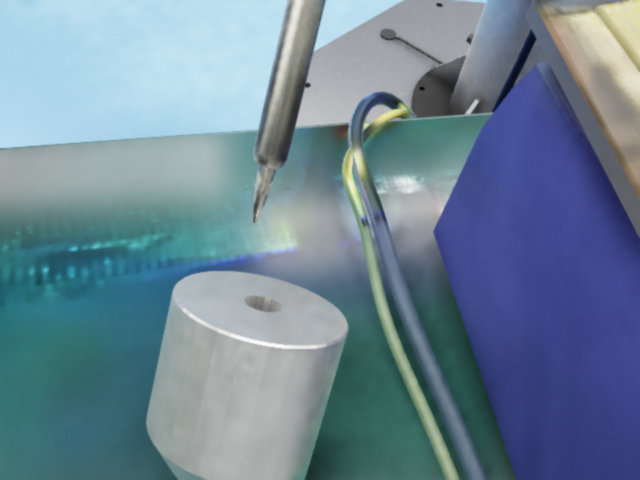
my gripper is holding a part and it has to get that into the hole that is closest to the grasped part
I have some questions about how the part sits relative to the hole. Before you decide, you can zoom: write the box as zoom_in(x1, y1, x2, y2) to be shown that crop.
zoom_in(90, 90, 380, 380)
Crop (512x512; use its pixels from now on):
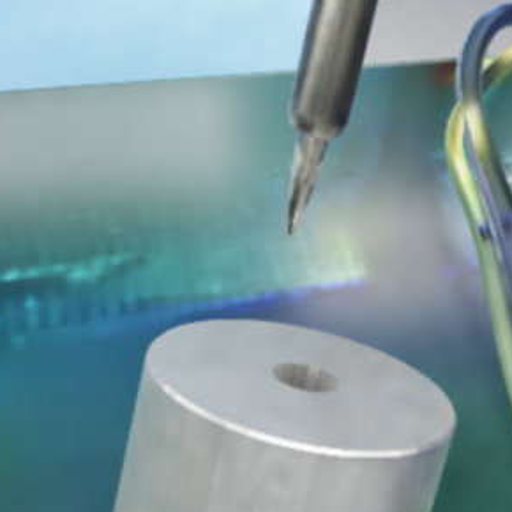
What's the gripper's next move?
Move the part 6.9 mm to the right. Then push it straight in.
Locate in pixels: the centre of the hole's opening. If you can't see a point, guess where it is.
x=306, y=377
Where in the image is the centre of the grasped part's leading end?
x=290, y=234
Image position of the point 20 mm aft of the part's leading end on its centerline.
x=323, y=94
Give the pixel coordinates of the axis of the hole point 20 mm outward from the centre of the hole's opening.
x=338, y=248
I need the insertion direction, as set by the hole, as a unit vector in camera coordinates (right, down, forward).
[-0.25, 0.94, 0.23]
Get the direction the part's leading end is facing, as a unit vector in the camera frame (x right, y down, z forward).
[-0.25, 0.95, 0.20]
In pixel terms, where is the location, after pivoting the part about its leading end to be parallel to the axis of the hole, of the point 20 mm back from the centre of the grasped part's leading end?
x=323, y=94
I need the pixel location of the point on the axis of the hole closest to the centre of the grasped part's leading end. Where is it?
x=338, y=246
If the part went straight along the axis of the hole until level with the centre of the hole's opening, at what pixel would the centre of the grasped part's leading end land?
x=259, y=366
